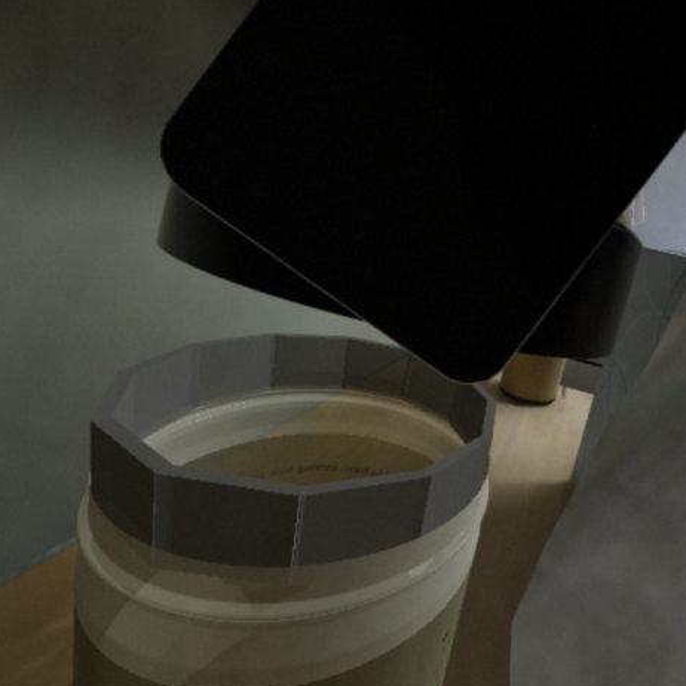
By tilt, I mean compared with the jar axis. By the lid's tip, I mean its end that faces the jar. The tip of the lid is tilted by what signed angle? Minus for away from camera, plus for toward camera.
+5°
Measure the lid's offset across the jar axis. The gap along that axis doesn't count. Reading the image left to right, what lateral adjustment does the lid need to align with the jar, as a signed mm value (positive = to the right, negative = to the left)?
-9 mm
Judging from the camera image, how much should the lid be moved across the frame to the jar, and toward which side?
9 mm toward the left
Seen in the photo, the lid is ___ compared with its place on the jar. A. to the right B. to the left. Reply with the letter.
A
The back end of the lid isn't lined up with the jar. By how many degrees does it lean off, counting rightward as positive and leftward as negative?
+5°
